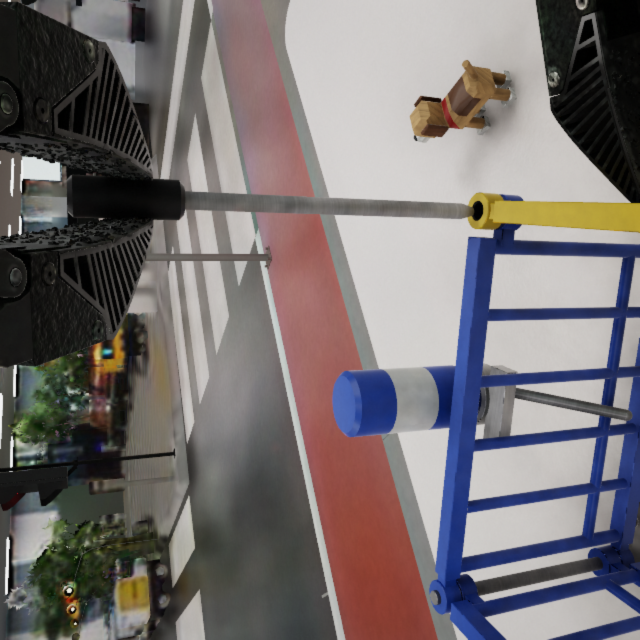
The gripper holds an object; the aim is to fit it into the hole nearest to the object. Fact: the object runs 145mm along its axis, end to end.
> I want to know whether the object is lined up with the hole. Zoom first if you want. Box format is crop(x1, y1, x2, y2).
crop(400, 170, 520, 290)
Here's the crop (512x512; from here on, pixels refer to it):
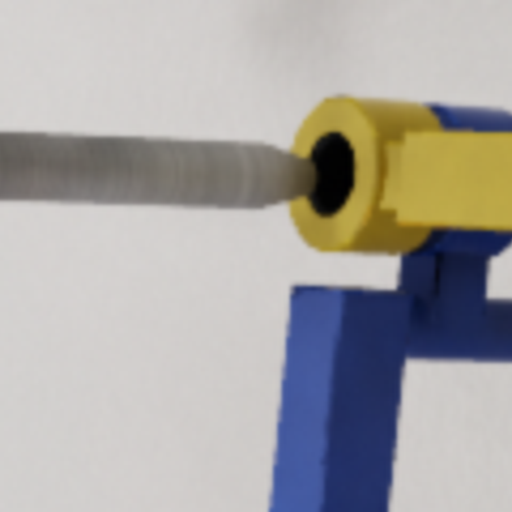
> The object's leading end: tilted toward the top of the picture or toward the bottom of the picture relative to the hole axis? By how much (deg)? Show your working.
Leading end at (306, 177)
30 mm back along its center line: (10, 166)
If it were straight, that would be at (14, 162)
The difference has a component of 4.4 px toward the bottom of the picture
At about 11.75 px/mm, that's 4.4 / 11.75 = 0.4 mm
Its rear end leans asin(0.4 / 30) = 1° that way, so its leading end points toward the top of the picture
Answer: 1° up
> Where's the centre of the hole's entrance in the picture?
(329, 174)
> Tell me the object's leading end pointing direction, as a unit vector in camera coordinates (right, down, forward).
[0.94, -0.03, 0.34]
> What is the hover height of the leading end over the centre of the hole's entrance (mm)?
1.4
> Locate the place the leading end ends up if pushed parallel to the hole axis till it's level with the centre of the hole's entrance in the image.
(318, 178)
